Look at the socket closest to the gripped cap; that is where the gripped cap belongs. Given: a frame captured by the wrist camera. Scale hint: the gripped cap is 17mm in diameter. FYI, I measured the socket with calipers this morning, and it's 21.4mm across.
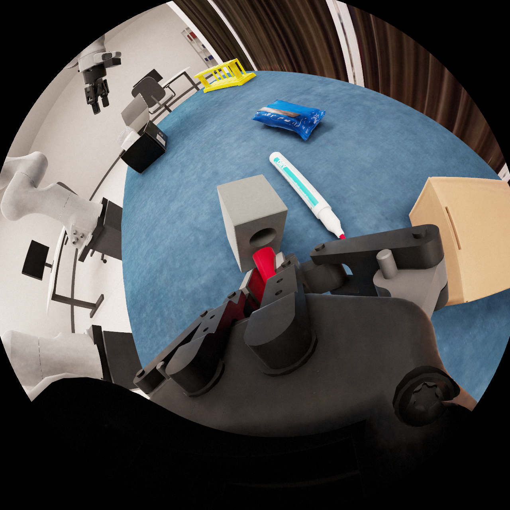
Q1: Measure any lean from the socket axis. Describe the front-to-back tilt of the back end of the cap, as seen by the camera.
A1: Leaning away from the camera
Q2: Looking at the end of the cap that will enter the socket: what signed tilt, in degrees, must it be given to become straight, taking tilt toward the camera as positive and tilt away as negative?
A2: -6.5°
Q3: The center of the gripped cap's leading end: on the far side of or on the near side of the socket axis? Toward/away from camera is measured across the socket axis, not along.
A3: far side
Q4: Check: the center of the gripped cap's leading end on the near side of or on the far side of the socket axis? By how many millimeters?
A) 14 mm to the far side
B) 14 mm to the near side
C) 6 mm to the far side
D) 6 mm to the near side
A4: A
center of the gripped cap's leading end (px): (262, 252)
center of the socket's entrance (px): (263, 238)
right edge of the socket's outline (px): (276, 231)
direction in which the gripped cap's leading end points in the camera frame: [-0.40, -0.84, 0.36]
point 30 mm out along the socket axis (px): (281, 272)
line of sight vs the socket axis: 58.9°
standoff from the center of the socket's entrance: 3 mm
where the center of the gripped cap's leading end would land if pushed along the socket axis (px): (260, 249)
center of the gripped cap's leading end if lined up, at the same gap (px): (264, 241)
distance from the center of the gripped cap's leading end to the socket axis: 15 mm
